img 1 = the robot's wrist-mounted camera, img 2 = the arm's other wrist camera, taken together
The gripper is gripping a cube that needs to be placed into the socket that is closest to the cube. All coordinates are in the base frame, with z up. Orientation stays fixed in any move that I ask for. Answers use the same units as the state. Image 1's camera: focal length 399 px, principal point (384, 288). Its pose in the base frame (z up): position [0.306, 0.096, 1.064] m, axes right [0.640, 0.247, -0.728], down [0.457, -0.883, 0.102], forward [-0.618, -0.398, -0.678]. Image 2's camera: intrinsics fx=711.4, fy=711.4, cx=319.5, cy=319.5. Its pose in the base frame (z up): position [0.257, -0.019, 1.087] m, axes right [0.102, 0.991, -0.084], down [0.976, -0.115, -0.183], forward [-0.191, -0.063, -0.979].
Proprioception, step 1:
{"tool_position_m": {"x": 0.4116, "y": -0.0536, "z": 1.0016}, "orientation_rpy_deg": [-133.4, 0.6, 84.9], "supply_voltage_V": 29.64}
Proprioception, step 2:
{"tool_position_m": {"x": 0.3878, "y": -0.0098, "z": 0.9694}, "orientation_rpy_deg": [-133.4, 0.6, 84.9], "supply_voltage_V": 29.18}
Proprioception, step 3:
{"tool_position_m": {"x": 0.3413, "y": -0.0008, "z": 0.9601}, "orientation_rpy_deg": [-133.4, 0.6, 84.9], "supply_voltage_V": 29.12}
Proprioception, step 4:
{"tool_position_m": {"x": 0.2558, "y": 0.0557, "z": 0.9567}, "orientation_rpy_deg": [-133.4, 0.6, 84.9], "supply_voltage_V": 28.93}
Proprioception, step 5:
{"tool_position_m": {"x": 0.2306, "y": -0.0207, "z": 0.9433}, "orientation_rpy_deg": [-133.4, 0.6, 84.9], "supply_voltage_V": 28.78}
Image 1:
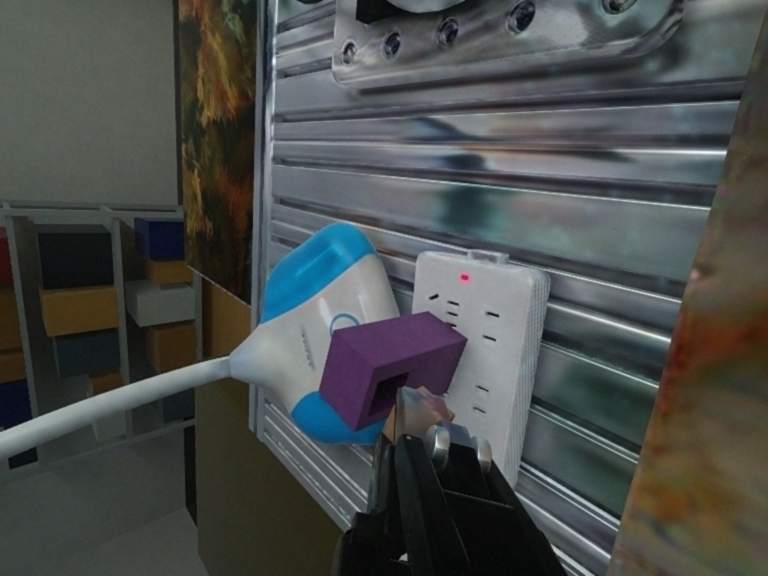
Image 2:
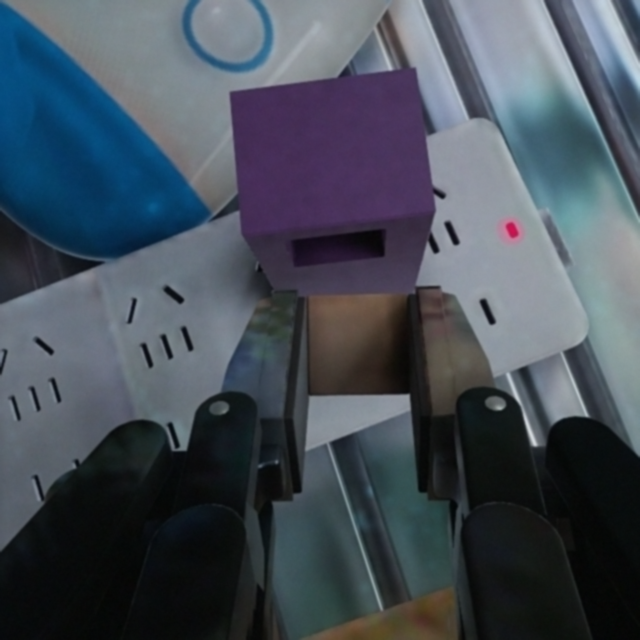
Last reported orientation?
[-133.4, 0.6, 84.9]
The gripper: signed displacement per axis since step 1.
{"x": -0.1810, "y": 0.0329, "z": -0.0583}
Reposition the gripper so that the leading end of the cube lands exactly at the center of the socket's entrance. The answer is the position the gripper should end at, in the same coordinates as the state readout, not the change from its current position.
{"x": 0.2182, "y": -0.0239, "z": 0.9395}
